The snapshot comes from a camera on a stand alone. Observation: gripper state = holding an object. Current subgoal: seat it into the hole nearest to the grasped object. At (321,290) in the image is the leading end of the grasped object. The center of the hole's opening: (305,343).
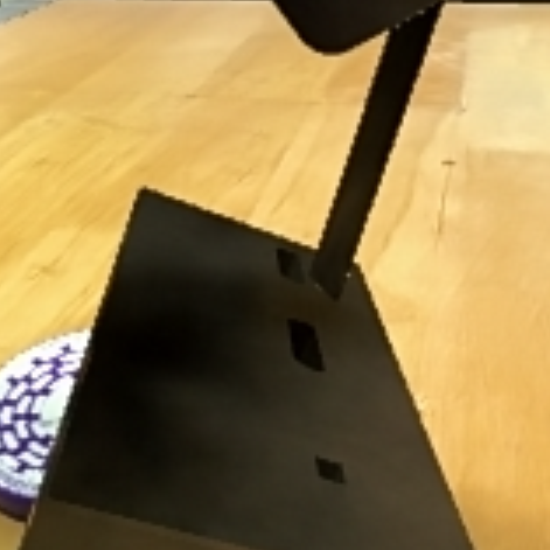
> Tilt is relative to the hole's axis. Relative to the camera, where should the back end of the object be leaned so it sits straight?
Toward the camera
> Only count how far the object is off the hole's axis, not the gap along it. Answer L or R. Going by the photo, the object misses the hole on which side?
L
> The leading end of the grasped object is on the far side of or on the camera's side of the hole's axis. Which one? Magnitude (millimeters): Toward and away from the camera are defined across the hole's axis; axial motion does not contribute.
0.4 mm to the camera's side
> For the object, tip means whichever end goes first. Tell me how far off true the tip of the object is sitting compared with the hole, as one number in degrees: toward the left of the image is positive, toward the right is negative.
-9°
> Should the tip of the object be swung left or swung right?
It should be swung left.
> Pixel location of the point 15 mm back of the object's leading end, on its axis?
(363,163)
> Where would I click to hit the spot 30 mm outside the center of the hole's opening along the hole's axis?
(426,108)
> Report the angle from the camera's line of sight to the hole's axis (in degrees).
63
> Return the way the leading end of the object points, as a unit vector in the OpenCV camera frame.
[-0.28, 0.93, 0.24]
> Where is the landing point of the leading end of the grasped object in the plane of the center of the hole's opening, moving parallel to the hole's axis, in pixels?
(296,340)
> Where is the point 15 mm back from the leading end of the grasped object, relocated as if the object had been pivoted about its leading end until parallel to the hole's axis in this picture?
(380,173)
